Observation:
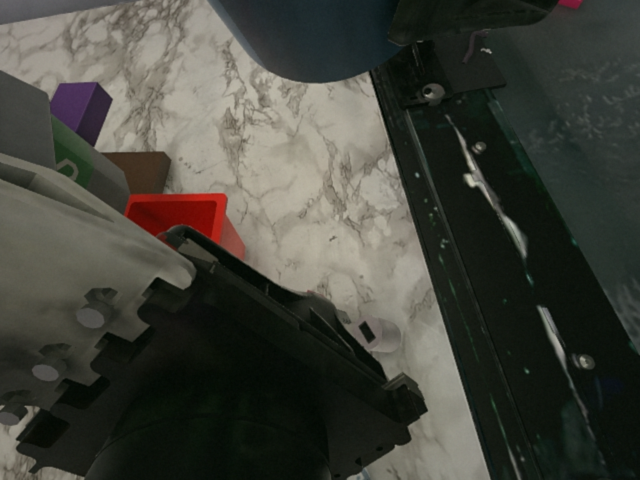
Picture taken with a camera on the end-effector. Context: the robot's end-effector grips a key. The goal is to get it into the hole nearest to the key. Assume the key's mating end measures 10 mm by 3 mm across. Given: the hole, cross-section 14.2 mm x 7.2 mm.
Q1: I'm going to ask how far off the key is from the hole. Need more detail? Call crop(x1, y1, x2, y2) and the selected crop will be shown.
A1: crop(310, 270, 410, 370)
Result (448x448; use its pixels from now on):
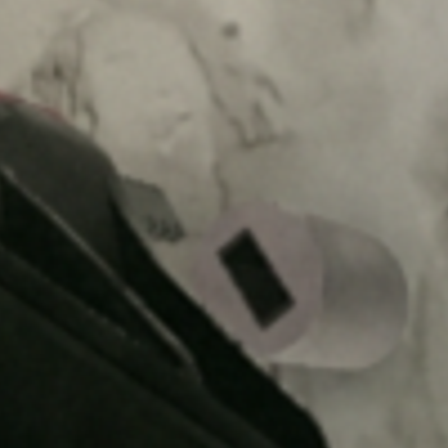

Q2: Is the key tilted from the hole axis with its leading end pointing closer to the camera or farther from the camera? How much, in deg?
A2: 0.9 deg farther

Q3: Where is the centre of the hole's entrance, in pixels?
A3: [254, 277]

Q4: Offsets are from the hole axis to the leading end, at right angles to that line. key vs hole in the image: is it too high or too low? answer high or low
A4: high

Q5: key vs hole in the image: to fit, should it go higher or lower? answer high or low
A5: low

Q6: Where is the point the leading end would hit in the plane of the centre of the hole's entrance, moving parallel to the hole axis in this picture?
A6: [254, 238]

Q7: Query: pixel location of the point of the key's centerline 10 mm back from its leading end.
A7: [144, 209]

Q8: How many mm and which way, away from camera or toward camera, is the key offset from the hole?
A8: 1.4 mm away from the camera.

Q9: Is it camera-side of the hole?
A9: No.

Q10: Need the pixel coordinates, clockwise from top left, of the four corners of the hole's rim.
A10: [221, 256], [248, 233], [290, 299], [260, 323]

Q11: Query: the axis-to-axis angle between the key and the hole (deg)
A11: 1.0
